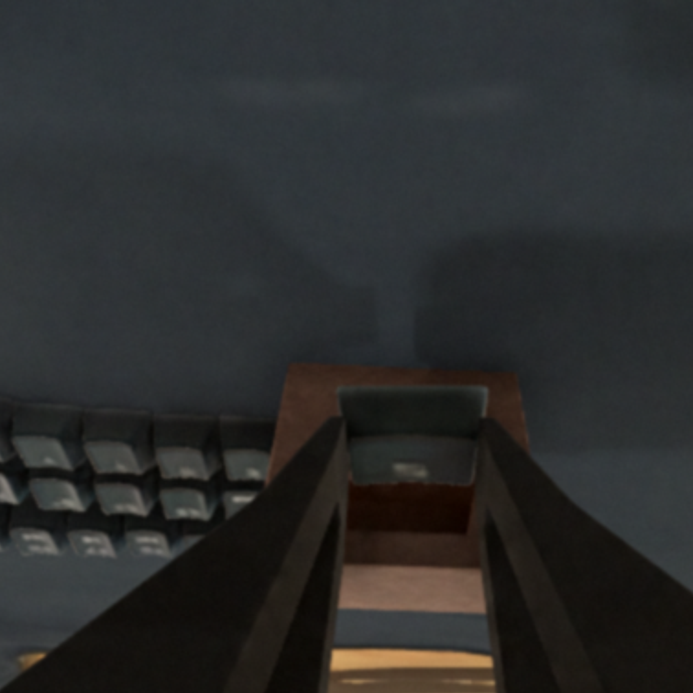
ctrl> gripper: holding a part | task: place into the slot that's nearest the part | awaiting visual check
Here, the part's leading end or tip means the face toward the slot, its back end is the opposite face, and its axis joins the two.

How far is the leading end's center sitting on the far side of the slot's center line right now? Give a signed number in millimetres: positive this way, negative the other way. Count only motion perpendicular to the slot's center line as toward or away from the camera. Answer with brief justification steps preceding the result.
Leading end at (412, 466), slot at (407, 503)
Gap along the axis ≈ 13.0 mm
Pushed straight in, it lands at (407, 501)
Its miss has a component of 2.1 px away from the camera
Scale that way ≈ 4.44 px/mm
Offset = 2.1 / 4.44 = 0.5 mm
Final answer: +0.5

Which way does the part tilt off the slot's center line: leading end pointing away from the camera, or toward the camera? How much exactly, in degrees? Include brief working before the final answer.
If it were straight, the part would be seen about 33° from end-on
It's seen about 36° from end-on
Its back end leans 36 - 33 = 3° away from the camera, so its leading end points toward the camera
Final answer: Toward, 3°

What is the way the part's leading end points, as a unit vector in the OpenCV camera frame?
[0.01, 0.80, 0.60]

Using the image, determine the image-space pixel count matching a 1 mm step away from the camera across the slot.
4.5

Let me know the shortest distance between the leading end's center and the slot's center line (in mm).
0.5 mm
